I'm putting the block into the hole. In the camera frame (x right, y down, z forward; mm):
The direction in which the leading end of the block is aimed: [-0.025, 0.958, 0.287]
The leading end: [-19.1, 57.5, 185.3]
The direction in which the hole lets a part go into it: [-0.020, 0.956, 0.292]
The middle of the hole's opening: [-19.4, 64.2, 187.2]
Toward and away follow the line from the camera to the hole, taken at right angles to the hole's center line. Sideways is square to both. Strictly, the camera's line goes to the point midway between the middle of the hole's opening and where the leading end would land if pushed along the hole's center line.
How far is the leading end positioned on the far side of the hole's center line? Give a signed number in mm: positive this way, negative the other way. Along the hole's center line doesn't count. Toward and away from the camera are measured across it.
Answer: 0.1
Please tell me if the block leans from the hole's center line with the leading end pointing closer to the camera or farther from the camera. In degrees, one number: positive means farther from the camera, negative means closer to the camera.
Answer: 0
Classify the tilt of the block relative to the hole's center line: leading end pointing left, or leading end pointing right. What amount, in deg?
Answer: 0°
